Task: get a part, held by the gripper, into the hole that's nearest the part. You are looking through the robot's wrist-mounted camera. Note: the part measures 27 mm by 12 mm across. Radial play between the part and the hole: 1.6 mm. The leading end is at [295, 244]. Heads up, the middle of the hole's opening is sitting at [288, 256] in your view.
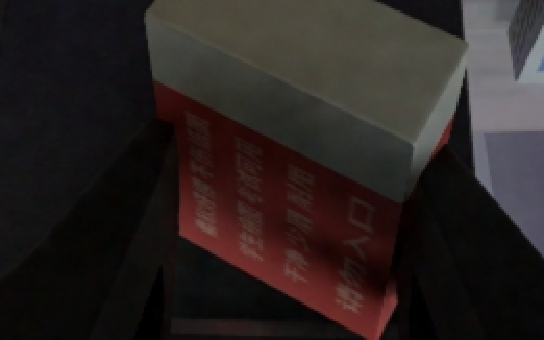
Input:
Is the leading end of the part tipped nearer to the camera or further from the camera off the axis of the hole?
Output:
Nearer
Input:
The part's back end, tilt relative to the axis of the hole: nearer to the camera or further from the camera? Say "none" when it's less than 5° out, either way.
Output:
Further
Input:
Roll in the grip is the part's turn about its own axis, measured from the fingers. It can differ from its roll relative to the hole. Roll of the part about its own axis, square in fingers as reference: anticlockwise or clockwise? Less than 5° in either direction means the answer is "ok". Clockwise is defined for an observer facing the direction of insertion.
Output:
Clockwise
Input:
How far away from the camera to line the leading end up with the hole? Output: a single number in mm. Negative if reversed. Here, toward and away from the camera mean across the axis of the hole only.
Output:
-0.2
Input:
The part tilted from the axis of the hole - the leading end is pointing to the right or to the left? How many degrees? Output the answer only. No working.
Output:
Right, 1°
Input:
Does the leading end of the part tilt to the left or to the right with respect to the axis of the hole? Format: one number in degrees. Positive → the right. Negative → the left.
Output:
1
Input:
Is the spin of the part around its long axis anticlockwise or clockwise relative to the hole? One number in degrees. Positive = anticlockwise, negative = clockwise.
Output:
-28
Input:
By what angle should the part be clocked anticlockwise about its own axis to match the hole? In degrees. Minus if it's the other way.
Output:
28
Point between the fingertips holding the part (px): [288, 166]
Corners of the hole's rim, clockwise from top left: [168, 192], [410, 199], [415, 324], [158, 317]
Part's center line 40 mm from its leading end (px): [304, 52]
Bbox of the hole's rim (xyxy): [158, 192, 415, 324]
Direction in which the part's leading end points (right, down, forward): [0.00, 0.65, 0.76]
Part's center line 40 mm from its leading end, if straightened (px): [309, 100]
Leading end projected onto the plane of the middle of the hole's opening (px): [294, 255]
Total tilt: 7°
